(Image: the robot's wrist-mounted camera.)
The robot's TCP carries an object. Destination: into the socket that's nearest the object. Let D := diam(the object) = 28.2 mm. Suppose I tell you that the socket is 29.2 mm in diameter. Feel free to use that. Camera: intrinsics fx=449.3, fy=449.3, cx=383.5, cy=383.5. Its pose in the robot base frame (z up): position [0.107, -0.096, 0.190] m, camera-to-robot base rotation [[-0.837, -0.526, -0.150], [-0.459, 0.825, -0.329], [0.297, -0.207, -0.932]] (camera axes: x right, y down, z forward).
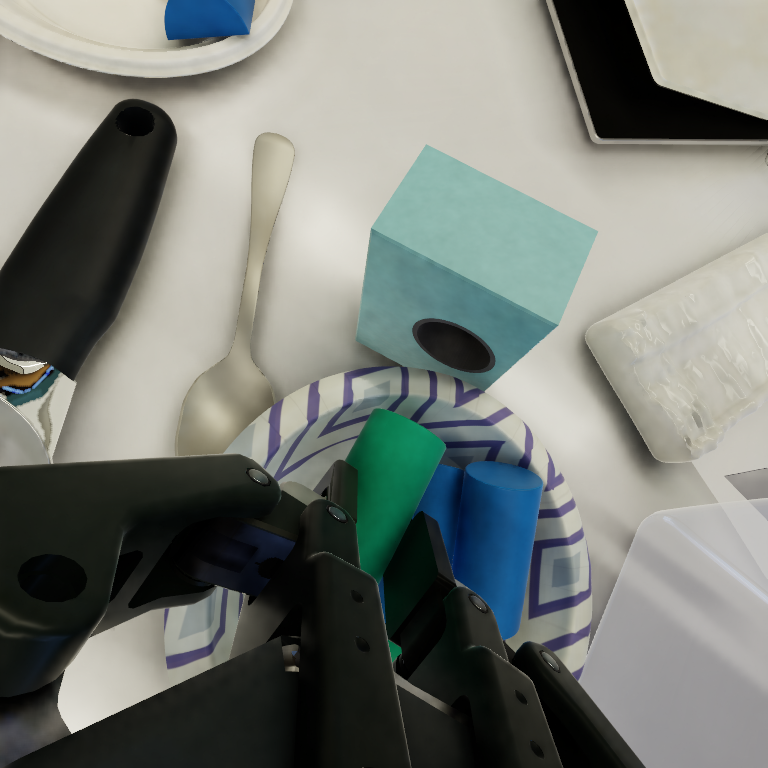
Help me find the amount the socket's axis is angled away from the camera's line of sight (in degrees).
62.6°

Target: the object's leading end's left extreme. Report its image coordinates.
(373, 409)

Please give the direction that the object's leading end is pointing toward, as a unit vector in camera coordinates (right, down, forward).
[0.47, -0.85, 0.25]

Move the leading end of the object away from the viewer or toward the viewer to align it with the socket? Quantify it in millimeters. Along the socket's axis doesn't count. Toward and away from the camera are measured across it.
toward, 0.1 mm

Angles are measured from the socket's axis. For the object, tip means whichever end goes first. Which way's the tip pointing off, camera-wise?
Toward the camera.

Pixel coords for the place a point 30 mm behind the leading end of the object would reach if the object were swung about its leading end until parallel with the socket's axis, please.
(368, 508)

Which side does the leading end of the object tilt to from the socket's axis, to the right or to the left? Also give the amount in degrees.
right, 0.5°

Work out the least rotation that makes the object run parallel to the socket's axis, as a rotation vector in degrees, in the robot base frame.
[5, 0, -1]

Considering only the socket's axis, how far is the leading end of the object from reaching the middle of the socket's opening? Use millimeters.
35.2 mm

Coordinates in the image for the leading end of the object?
(409, 428)

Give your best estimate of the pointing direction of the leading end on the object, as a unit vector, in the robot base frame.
[0.01, -1.00, 0.08]

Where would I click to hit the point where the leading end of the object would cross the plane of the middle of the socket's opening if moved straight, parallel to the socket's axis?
(451, 346)

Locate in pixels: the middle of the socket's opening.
(452, 347)

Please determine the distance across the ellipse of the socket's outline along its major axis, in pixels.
79 px

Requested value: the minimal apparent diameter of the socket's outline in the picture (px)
37 px

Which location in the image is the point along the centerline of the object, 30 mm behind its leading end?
(367, 508)

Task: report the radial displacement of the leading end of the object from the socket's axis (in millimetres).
0.4 mm
